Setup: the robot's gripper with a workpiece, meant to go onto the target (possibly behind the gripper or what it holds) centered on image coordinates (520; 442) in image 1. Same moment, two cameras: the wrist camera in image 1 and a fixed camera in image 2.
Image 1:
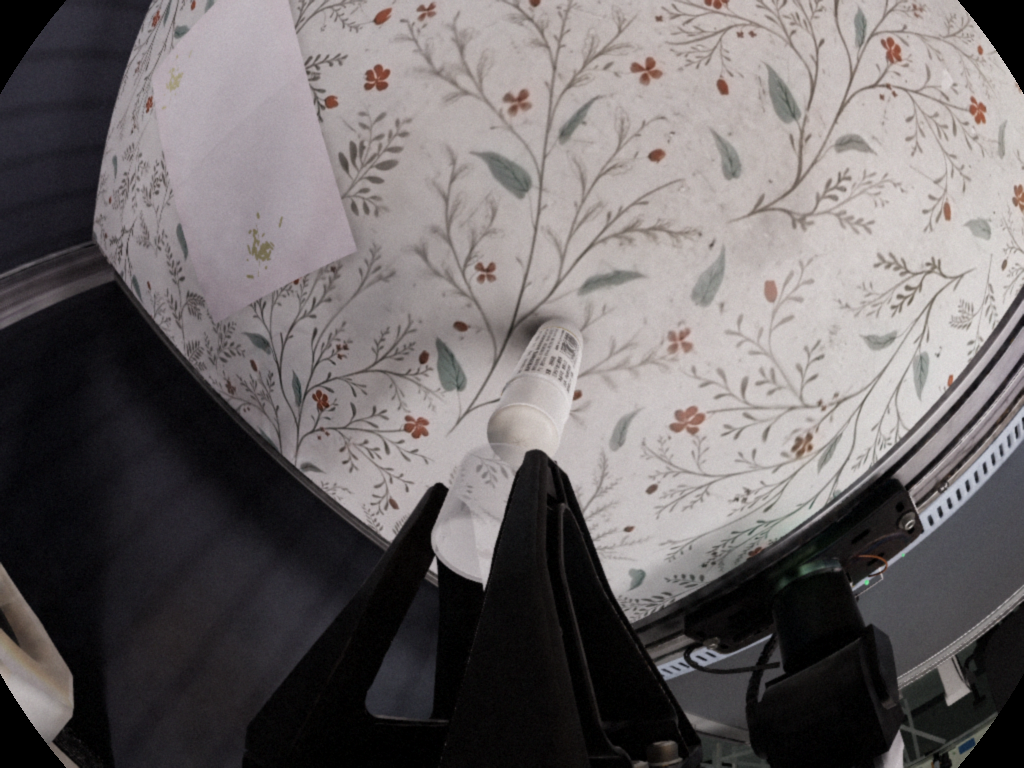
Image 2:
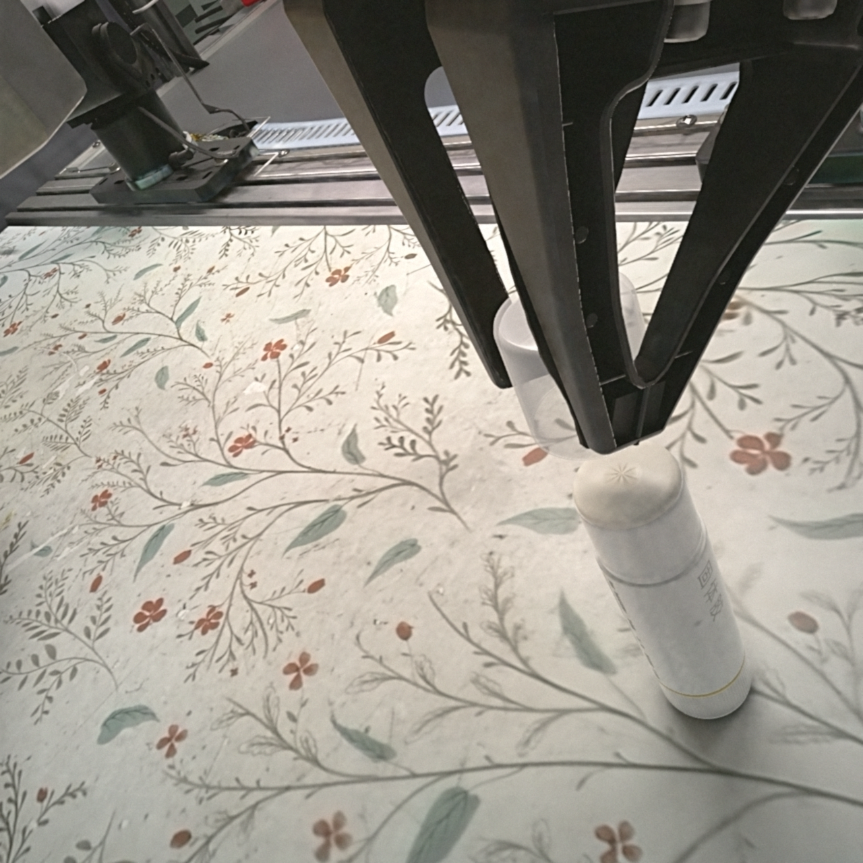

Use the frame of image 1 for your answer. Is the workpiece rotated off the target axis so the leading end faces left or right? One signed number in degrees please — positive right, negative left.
-4

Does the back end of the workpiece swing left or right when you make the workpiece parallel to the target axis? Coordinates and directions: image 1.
left

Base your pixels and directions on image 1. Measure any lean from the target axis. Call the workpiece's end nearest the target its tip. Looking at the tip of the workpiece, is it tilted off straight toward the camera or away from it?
Toward

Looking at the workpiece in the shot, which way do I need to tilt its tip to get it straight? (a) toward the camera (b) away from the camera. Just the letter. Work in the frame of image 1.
b
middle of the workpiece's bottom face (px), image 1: [505, 481]
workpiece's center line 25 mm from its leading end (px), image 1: [483, 554]
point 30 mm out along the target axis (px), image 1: [493, 508]
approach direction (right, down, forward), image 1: [0.23, -0.43, 0.87]
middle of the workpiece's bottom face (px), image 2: [595, 411]
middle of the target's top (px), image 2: [621, 473]
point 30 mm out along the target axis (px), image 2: [580, 372]
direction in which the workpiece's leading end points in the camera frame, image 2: [0.36, 0.70, 0.61]
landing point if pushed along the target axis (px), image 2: [621, 473]
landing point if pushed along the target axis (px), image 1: [520, 442]
